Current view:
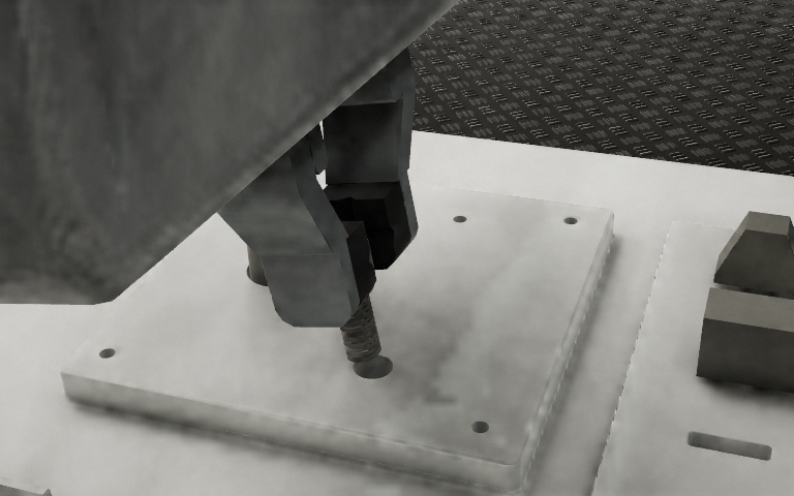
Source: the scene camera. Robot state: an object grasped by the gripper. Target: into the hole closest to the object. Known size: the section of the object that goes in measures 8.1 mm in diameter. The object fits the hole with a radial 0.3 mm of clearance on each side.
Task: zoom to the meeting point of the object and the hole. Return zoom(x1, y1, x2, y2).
zoom(300, 280, 420, 400)
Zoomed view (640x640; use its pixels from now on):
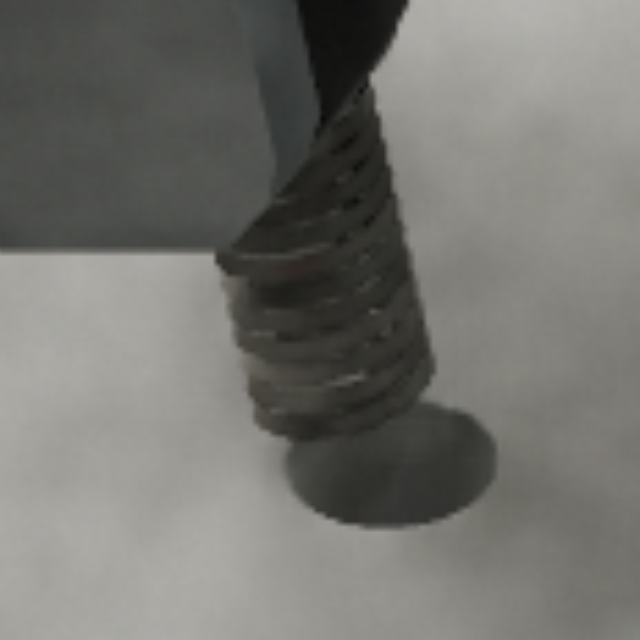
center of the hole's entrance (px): (391, 460)
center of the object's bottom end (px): (345, 394)
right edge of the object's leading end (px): (439, 376)
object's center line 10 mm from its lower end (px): (298, 192)
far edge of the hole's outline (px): (387, 398)
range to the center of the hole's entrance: 26.3 cm
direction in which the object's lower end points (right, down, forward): [0.19, 0.89, 0.41]
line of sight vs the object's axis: 61.1 degrees
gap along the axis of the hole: 1.4 mm
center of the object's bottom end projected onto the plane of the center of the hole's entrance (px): (346, 421)
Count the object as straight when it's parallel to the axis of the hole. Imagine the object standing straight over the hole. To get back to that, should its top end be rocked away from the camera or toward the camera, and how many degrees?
Toward the camera, 7.3 degrees.
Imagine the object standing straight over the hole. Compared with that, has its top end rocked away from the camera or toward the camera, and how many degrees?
Away from the camera, 7.3 degrees.
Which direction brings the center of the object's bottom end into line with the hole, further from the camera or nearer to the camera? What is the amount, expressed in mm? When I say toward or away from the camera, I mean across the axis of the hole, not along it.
nearer, 3.0 mm
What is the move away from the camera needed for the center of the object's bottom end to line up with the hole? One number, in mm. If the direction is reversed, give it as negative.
-3.0
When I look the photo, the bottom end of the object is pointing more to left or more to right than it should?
right
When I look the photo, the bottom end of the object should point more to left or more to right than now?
left
